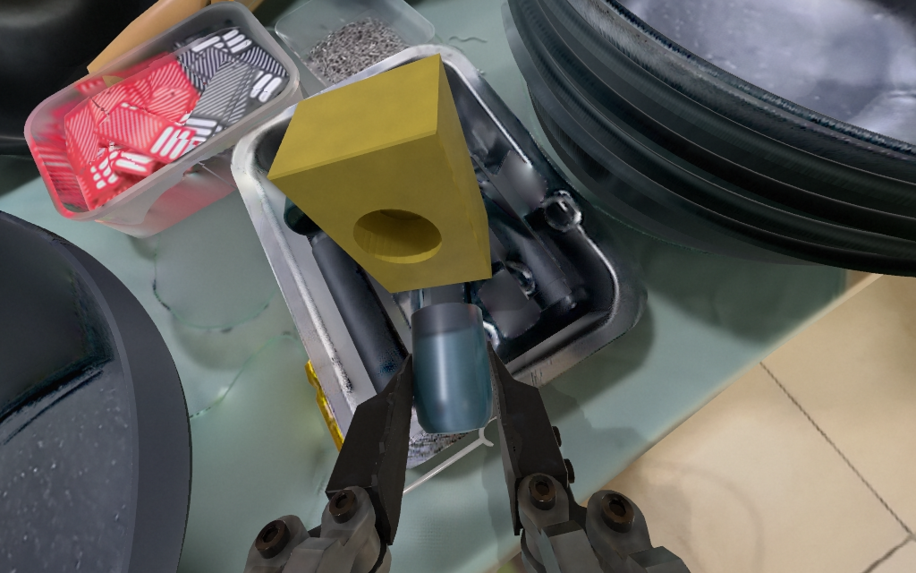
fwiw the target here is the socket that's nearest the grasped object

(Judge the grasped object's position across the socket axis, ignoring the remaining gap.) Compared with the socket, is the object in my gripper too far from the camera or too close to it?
It's too far from the camera.

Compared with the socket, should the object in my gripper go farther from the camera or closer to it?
It should go closer to the camera.

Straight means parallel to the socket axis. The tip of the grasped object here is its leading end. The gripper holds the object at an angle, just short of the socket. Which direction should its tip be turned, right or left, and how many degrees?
Right, 6 degrees

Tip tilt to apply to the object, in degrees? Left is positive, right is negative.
-6°

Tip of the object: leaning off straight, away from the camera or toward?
Toward

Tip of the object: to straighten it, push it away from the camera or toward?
Away

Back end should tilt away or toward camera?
toward

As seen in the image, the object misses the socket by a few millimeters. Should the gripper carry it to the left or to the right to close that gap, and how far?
To the left, 21 mm

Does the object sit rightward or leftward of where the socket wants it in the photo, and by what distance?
Rightward, 21 mm

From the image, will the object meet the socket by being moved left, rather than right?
Yes
